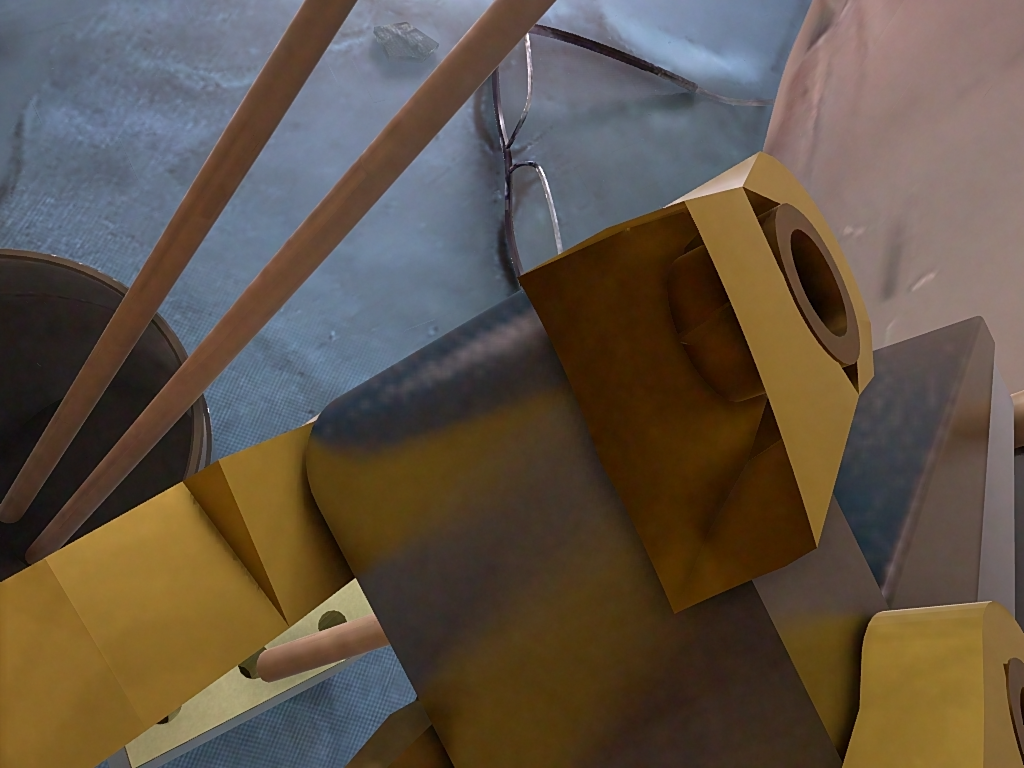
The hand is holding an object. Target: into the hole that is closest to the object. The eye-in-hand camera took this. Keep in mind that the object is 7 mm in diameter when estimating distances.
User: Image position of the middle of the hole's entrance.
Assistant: (255,661)
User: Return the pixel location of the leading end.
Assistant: (267,666)
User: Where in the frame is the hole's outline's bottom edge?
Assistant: (251,679)
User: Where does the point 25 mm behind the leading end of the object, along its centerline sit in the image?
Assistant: (348,640)
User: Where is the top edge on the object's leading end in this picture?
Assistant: (270,650)
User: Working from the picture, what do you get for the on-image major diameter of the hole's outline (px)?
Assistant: 36 px
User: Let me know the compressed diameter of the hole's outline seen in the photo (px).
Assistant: 32 px
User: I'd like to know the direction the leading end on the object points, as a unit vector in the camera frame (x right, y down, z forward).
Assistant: [-0.82, 0.40, 0.42]
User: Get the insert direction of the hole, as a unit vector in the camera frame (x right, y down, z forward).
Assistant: [-0.49, 0.52, 0.70]
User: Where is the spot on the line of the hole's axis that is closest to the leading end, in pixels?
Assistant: (265,651)
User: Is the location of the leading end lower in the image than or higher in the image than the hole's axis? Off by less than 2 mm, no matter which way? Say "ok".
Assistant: lower
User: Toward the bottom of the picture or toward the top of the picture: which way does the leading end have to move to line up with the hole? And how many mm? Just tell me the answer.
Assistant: up, 3 mm
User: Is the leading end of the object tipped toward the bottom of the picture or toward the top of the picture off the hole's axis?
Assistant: down
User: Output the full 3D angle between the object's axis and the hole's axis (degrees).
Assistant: 26°
